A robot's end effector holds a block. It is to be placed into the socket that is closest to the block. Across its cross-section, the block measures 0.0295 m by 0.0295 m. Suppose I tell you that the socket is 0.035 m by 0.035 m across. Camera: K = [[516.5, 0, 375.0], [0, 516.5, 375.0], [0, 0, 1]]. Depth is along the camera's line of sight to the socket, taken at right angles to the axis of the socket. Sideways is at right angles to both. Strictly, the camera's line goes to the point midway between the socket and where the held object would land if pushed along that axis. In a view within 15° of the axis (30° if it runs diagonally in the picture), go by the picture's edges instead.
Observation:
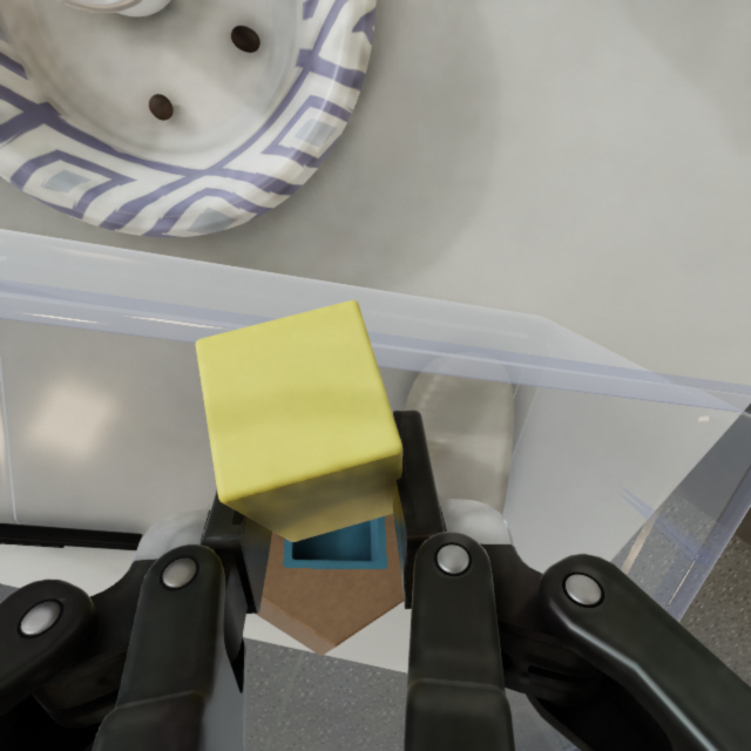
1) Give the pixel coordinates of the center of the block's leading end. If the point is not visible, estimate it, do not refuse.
[333, 473]
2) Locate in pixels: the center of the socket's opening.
[336, 516]
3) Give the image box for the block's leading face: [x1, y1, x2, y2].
[269, 409, 401, 543]
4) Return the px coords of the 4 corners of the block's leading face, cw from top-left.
[269, 437], [371, 409], [401, 512], [291, 543]
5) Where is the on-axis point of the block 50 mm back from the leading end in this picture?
[303, 411]
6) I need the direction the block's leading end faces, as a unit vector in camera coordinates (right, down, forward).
[0.04, 0.40, 0.92]
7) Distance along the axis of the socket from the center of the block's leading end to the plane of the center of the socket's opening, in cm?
7.76 cm
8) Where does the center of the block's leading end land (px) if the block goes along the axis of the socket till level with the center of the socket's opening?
[299, 549]
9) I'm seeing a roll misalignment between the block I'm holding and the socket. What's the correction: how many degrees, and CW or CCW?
14° CW
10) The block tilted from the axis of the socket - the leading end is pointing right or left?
Right
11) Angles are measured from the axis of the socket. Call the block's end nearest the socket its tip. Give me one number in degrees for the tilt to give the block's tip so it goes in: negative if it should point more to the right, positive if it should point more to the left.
+10°
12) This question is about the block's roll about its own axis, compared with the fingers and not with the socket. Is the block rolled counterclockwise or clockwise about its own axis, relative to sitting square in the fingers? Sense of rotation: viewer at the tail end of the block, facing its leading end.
Counterclockwise
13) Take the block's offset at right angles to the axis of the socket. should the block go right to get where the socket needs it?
yes
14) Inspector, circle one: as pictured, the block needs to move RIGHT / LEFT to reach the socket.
Right
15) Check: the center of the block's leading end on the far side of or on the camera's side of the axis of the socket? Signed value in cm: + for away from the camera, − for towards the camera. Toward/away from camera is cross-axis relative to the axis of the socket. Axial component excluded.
-1.87
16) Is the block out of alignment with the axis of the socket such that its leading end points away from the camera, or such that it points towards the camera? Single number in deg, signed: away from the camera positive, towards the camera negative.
16
